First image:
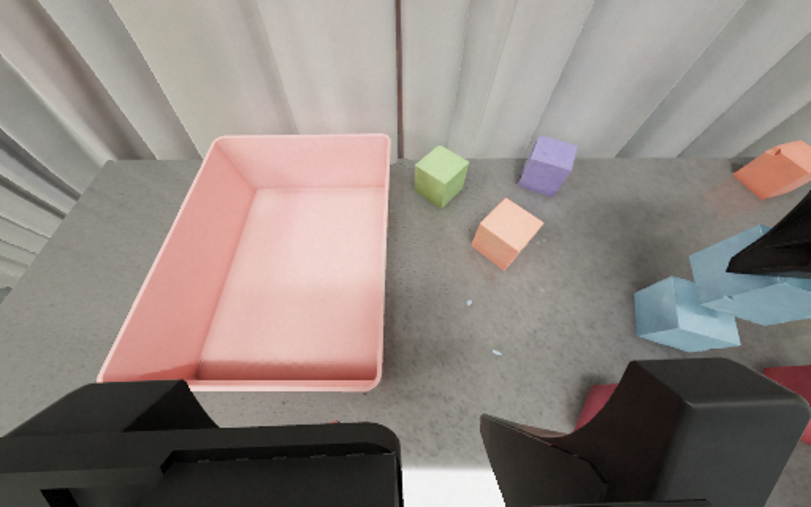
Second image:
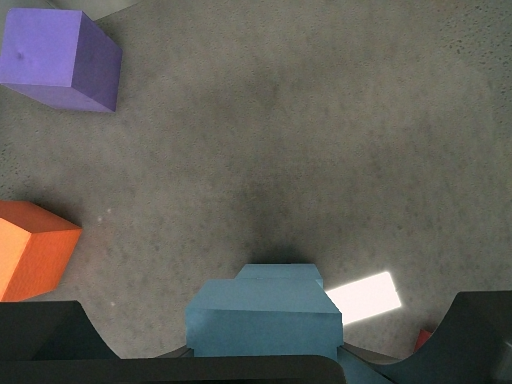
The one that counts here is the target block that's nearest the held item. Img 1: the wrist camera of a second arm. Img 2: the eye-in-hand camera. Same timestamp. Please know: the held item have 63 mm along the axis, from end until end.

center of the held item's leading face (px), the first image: [724, 288]
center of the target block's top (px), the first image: [704, 308]
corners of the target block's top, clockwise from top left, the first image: [671, 275], [728, 290], [742, 346], [679, 328]
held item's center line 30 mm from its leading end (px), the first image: [760, 277]
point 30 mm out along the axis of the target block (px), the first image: [733, 300]
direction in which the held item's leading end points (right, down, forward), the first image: [-0.07, 0.46, 0.88]
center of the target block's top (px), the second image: [279, 327]
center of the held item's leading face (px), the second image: [262, 331]
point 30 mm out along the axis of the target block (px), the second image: [278, 346]
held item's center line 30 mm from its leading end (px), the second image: [262, 354]
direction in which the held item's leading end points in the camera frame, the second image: [0.01, 0.09, 1.00]
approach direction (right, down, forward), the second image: [0.10, 0.06, 0.99]
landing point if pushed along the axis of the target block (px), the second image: [266, 313]
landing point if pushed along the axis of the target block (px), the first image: [694, 298]

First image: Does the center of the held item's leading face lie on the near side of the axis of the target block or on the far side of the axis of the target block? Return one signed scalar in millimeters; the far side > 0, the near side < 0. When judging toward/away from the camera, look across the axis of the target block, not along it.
-2.1

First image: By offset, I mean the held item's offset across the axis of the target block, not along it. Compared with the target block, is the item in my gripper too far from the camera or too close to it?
It's too close to the camera.

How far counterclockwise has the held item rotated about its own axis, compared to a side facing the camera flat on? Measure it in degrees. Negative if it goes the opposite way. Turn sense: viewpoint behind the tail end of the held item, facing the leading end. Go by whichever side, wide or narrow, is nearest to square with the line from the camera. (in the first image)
-34

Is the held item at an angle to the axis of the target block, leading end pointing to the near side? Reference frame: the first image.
yes

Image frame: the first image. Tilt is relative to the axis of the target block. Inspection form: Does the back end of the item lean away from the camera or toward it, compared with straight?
The back end leans 5° away from the camera.

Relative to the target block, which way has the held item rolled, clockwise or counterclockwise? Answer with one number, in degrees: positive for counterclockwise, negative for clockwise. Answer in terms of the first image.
0

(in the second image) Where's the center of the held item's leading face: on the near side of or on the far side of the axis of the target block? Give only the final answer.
near side
